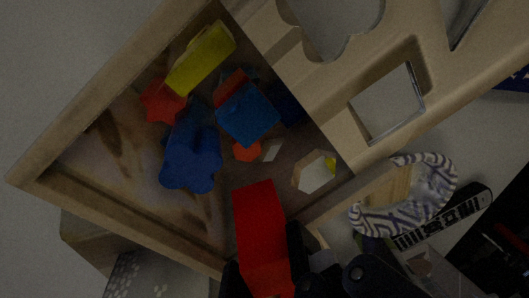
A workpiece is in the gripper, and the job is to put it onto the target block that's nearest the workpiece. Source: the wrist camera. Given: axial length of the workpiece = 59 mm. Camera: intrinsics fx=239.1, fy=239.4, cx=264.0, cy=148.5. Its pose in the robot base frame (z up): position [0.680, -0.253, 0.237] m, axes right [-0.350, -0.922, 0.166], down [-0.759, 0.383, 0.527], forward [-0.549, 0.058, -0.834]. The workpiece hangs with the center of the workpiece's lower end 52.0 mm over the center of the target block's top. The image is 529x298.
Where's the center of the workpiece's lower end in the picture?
(256, 198)

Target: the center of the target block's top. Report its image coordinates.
(247, 150)

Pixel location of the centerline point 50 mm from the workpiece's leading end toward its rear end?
(270, 263)

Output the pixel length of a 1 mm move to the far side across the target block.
1.0

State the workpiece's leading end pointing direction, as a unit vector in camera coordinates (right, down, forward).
[-0.18, -0.52, 0.84]

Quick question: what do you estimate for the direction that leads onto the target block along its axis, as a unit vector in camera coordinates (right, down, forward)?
[-0.17, -0.53, 0.83]

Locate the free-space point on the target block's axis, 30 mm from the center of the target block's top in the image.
(251, 171)

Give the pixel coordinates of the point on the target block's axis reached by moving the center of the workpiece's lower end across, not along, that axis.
(255, 190)

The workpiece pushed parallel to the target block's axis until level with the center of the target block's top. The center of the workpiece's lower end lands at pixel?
(248, 157)

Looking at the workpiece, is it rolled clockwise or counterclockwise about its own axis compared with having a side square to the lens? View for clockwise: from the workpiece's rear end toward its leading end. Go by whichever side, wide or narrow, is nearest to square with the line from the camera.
Counterclockwise

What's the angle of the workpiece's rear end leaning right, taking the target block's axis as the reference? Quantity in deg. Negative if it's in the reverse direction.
1

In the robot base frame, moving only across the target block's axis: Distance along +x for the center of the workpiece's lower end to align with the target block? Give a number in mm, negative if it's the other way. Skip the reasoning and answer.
7.6

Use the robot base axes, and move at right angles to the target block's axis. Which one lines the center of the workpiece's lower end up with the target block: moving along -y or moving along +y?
-y

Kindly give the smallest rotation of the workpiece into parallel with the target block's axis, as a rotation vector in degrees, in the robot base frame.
[-1, 0, 0]

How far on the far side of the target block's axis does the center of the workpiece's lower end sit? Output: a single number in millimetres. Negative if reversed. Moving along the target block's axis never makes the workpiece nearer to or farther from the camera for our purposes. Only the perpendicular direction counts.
7.9

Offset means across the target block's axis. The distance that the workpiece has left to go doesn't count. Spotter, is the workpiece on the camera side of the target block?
No

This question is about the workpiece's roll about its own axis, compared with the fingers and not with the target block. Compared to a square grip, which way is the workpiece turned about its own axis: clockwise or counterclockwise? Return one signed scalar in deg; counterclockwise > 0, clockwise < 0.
-25

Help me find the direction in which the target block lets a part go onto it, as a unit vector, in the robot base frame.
[0.00, 0.00, -1.00]

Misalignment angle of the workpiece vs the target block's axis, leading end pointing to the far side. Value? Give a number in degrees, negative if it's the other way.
1

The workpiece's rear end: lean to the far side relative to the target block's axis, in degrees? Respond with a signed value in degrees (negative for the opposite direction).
-1

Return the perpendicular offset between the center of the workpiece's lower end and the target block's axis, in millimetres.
7.9 mm
